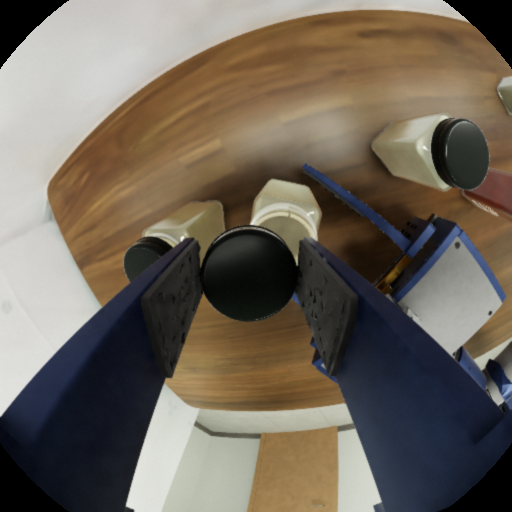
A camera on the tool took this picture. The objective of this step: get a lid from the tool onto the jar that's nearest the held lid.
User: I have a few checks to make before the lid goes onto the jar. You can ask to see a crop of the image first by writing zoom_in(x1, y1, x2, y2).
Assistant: zoom_in(160, 180, 340, 360)
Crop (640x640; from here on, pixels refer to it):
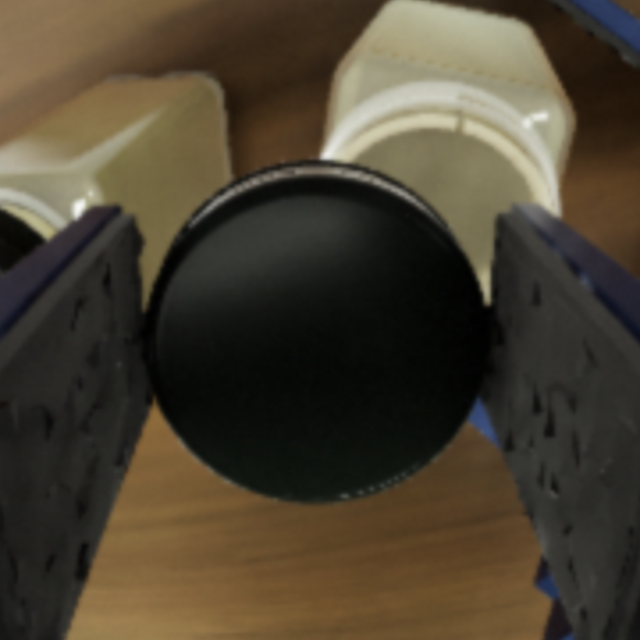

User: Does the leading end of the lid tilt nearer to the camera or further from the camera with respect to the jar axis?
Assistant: further

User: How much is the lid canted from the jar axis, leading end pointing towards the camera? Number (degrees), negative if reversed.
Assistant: -16

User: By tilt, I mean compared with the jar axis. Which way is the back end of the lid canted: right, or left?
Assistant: It's canted right.

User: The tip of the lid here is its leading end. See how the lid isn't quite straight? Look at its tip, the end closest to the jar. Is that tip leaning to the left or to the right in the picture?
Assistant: Left

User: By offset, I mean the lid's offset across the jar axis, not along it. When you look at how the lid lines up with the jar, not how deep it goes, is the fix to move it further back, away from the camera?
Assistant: No

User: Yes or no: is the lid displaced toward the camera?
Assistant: No

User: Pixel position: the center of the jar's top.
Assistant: (432, 234)

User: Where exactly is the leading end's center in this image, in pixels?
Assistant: (315, 321)

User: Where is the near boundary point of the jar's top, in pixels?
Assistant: (463, 115)

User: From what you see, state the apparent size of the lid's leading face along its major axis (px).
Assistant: 320

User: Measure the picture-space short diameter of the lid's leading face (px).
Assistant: 305

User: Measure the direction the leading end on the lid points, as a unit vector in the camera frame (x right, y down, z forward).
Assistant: [-0.05, -0.23, 0.97]

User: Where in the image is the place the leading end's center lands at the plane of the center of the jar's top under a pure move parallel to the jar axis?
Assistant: (336, 261)

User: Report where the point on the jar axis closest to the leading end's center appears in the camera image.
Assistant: (425, 292)
